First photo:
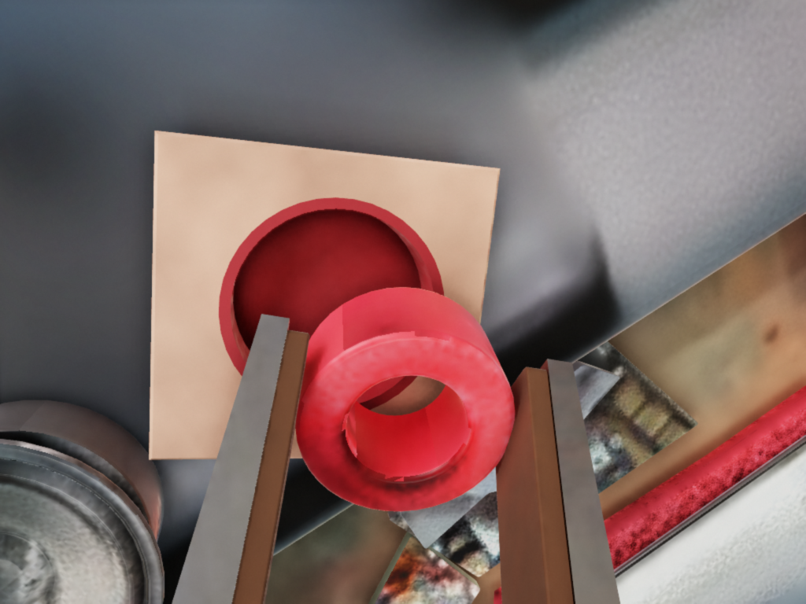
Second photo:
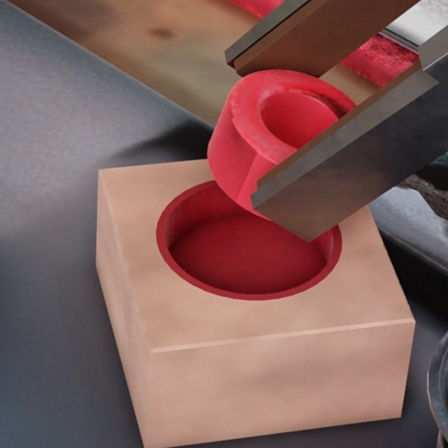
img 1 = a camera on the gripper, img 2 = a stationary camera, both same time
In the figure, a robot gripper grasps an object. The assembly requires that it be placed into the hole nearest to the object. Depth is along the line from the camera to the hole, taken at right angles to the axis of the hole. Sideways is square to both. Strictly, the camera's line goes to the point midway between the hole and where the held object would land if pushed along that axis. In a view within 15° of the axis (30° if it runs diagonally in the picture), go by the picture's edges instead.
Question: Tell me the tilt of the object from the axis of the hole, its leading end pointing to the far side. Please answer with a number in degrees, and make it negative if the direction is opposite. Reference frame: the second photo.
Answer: 1.3
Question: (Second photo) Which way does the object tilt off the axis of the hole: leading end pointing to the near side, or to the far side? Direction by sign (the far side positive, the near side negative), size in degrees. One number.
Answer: 1.3
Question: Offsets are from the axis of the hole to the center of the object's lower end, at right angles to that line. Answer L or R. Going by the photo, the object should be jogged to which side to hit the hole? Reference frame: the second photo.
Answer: L
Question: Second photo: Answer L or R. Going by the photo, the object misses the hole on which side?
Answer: R
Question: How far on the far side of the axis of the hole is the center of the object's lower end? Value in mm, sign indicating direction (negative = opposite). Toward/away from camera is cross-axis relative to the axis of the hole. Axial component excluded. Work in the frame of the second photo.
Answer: 11.6
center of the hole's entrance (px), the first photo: (336,311)
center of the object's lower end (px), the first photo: (397,372)
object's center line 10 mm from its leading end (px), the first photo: (403,408)
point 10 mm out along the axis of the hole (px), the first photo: (343,326)
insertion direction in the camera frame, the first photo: [-0.22, -0.21, 0.95]
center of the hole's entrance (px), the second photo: (249,236)
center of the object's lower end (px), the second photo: (278,173)
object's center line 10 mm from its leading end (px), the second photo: (293,138)
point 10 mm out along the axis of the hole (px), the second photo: (252,199)
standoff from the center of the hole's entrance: 7.6 mm
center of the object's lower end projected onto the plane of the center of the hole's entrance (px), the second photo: (275,202)
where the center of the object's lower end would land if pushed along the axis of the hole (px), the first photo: (388,358)
